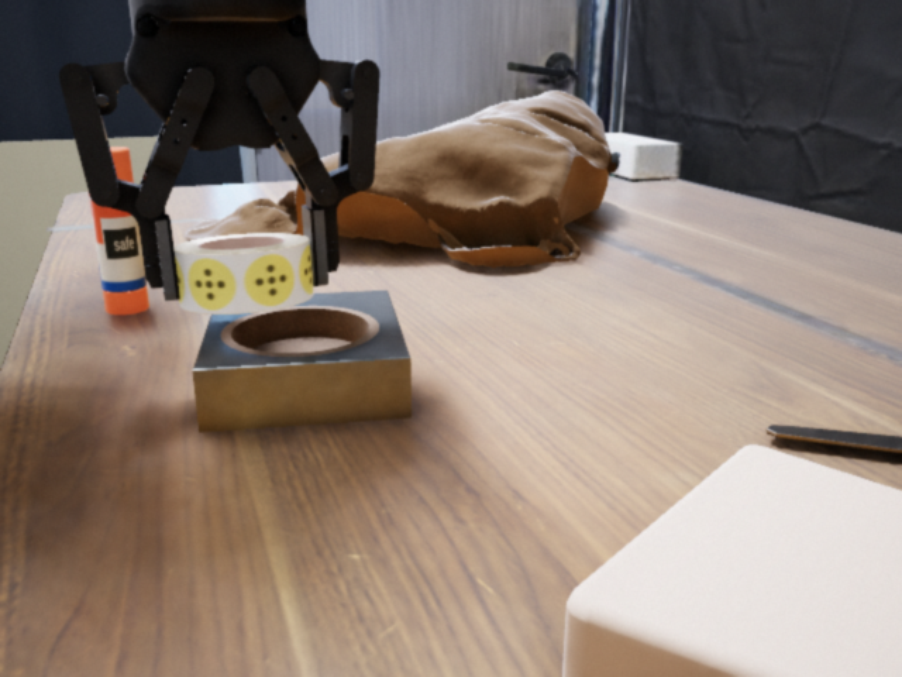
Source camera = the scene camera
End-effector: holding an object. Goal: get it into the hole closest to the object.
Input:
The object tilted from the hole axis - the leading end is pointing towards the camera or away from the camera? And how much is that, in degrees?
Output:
towards, 4.7 degrees
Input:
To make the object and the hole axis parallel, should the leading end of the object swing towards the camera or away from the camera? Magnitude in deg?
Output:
away, 4.7 degrees
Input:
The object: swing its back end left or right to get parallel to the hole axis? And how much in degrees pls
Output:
right, 1.2 degrees
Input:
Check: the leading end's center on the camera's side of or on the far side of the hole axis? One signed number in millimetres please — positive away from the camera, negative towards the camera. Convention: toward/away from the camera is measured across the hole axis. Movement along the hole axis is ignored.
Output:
-1.5
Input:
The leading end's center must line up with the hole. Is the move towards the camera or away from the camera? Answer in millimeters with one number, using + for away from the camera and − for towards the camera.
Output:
+1.5
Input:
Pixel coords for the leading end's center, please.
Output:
(247, 299)
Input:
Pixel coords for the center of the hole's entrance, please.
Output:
(301, 329)
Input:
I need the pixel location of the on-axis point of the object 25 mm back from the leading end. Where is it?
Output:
(242, 247)
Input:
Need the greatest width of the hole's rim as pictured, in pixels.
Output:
138 px
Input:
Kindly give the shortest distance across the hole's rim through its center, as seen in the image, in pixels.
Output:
44 px
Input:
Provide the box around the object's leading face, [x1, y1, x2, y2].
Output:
[179, 285, 313, 314]
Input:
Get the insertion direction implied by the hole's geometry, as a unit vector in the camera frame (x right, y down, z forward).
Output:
[0.00, 0.94, 0.34]
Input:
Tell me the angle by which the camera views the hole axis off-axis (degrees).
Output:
71.3 degrees
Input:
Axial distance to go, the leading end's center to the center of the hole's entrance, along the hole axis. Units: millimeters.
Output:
17.6 mm
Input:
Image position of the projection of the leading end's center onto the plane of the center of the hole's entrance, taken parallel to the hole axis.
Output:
(250, 333)
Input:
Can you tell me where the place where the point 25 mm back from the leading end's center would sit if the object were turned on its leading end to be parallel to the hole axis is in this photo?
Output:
(243, 248)
